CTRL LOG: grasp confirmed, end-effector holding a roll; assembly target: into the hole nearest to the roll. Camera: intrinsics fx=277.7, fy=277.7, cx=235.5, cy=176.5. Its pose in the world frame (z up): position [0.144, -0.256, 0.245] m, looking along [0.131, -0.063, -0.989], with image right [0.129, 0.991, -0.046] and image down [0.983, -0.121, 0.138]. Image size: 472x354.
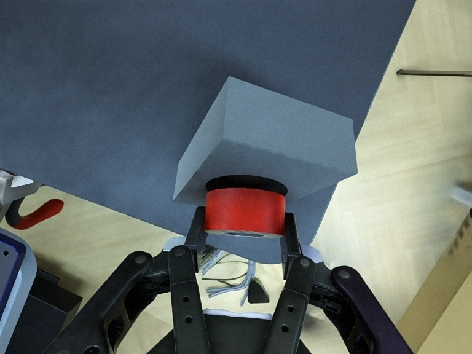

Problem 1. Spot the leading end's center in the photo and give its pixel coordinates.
(245, 196)

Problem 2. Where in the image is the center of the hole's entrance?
(246, 190)

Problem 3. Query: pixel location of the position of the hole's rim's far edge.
(245, 202)

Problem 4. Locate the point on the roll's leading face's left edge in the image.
(207, 194)

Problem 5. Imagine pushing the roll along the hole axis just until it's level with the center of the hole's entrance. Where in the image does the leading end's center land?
(246, 193)

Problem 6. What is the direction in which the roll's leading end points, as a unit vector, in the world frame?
[-0.90, 0.16, -0.40]

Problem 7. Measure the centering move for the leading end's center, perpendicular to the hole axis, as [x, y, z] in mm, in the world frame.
[-2.5, 0.4, 4.5]

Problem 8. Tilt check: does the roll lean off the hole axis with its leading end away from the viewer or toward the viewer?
toward

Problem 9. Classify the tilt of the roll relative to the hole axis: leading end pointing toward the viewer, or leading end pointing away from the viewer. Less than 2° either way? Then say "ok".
toward
